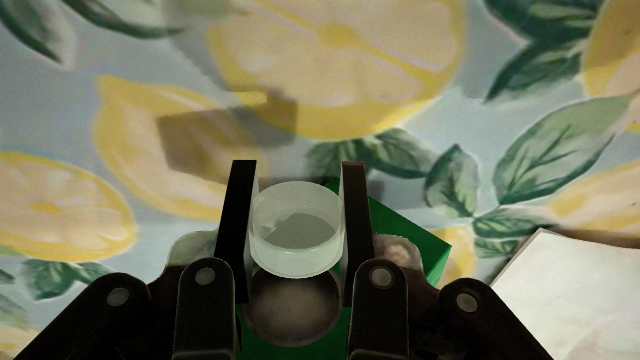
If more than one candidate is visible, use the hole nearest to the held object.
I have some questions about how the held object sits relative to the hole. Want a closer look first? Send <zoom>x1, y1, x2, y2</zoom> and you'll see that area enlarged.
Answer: <zoom>190, 100, 450, 360</zoom>
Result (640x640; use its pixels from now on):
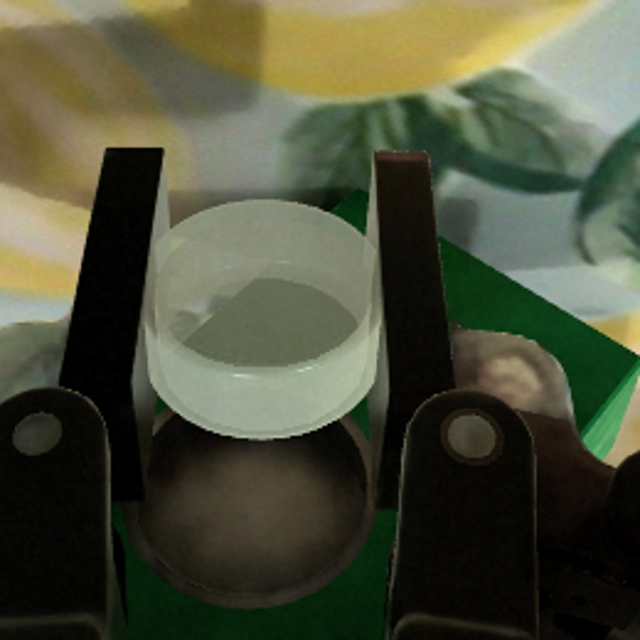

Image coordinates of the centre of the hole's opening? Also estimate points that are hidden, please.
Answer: (251, 484)

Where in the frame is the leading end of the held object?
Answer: (263, 349)

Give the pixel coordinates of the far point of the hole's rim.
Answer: (248, 386)

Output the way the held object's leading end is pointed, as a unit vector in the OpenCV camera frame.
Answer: [-0.02, 0.77, 0.64]

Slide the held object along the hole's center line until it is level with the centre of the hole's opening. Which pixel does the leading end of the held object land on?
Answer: (266, 471)

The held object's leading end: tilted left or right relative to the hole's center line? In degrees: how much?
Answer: left, 1°

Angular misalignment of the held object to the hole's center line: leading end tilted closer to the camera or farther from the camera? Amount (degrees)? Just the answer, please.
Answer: closer, 7°

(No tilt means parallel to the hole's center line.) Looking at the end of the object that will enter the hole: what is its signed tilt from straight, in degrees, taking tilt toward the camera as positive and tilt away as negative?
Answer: 7°

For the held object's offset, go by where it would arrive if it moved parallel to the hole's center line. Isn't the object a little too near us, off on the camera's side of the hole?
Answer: No

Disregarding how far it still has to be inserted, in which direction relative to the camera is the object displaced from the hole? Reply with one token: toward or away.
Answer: away
